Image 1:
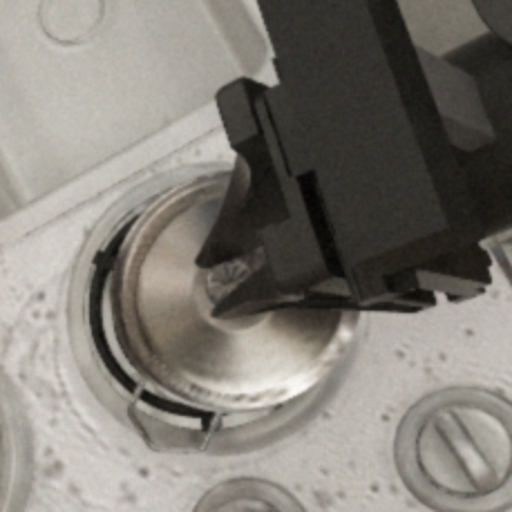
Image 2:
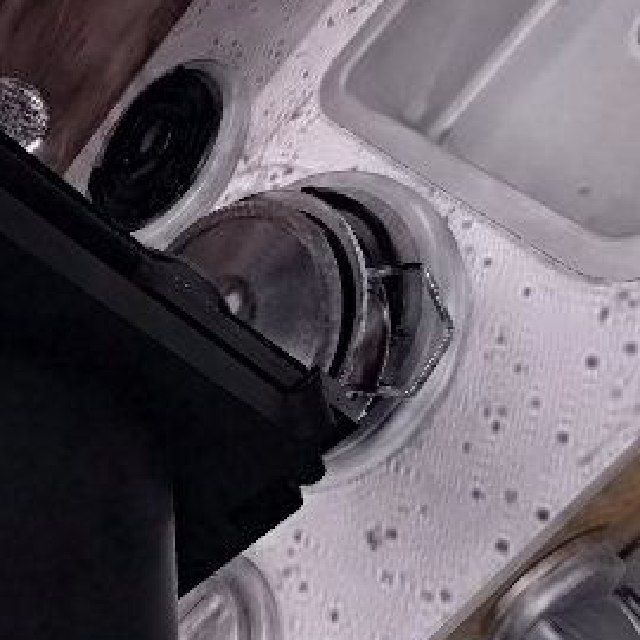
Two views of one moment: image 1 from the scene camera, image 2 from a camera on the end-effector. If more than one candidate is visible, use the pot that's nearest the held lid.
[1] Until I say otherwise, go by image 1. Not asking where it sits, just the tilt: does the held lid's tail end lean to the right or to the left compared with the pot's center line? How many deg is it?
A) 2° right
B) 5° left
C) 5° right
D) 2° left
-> A
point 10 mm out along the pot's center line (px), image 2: (214, 310)
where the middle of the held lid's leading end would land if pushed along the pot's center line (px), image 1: (240, 294)
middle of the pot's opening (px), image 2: (233, 320)

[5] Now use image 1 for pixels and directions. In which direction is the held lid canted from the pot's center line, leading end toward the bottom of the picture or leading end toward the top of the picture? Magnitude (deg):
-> 2° down

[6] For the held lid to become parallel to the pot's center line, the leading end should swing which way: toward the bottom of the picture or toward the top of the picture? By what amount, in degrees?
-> 2° up
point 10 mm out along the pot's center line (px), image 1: (225, 285)
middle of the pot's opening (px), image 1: (230, 289)
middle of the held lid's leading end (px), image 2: (217, 327)
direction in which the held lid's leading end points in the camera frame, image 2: [0.62, 0.38, 0.69]
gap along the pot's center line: 6 mm
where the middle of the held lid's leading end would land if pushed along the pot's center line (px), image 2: (229, 333)
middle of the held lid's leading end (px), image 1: (237, 292)
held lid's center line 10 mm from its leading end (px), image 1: (233, 287)

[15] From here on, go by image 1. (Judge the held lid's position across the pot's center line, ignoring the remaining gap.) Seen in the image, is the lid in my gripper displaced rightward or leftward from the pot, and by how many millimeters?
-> Rightward, 4 mm

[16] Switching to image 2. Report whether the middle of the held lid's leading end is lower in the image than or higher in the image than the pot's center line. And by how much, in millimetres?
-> 5 mm lower
